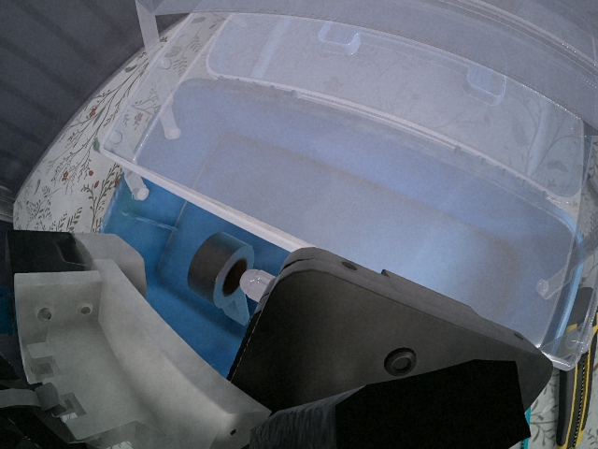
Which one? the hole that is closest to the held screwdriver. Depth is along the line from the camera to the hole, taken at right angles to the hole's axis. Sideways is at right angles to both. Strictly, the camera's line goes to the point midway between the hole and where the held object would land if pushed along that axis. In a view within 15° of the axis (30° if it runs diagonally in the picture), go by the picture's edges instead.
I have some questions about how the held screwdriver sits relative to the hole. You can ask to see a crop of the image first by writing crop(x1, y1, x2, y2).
crop(180, 230, 280, 330)
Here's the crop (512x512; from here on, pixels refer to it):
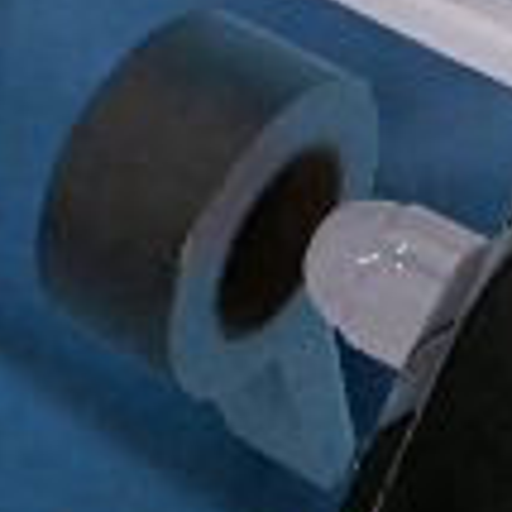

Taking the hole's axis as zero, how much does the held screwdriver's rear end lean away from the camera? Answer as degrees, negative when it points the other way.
10

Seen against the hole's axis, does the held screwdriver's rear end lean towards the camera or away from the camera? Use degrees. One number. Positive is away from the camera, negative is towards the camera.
10
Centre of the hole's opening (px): (281, 241)
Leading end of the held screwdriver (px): (314, 238)
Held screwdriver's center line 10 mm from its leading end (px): (399, 281)
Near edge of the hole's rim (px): (244, 222)
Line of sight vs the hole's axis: 67°
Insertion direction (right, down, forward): [-0.88, -0.38, 0.28]
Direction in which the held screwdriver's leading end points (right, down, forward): [-0.90, -0.42, 0.11]
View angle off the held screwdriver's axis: 78°
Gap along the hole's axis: 1.7 mm
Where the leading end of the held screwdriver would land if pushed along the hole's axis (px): (301, 231)
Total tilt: 10°
